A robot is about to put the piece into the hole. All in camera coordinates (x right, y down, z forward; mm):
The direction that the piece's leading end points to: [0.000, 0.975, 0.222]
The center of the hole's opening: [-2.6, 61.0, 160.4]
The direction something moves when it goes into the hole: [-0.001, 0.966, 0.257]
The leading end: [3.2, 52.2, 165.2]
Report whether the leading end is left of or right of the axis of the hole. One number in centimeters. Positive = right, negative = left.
0.57
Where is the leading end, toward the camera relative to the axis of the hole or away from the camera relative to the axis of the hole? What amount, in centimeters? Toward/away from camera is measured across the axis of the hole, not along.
Away, 0.69 cm
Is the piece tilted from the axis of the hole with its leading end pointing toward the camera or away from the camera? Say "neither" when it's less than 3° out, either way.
neither
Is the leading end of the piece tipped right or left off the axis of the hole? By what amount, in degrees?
0°
